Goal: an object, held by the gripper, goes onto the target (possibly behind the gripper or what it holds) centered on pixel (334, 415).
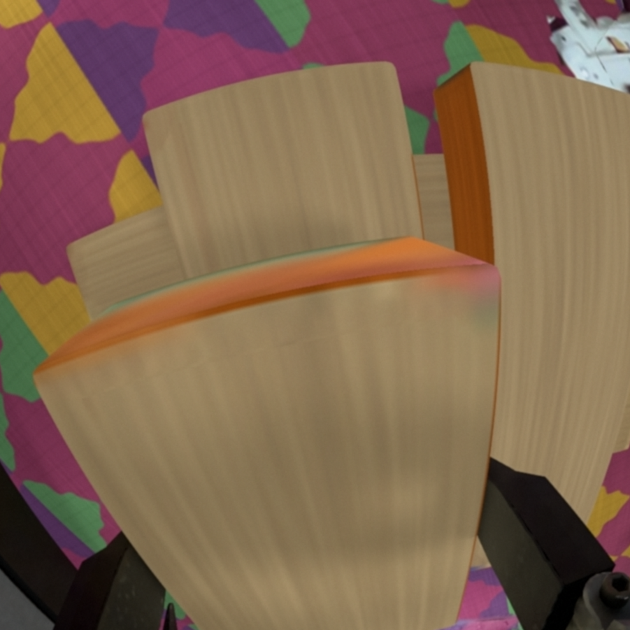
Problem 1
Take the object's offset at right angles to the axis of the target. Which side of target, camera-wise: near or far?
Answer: Near.
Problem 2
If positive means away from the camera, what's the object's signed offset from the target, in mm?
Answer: -7 mm
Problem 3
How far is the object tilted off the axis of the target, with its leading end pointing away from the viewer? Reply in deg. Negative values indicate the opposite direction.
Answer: -1
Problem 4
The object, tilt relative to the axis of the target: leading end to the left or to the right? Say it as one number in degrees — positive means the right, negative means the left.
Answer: -3
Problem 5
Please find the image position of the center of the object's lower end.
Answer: (302, 449)
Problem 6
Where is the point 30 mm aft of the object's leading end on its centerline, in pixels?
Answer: (310, 524)
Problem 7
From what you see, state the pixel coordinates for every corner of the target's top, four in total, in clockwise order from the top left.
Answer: (138, 113), (395, 59), (431, 581), (297, 602)
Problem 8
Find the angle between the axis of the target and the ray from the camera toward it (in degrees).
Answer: 31°
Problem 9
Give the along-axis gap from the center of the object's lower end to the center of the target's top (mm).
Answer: 30 mm
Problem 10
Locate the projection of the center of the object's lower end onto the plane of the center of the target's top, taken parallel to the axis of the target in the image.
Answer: (301, 401)
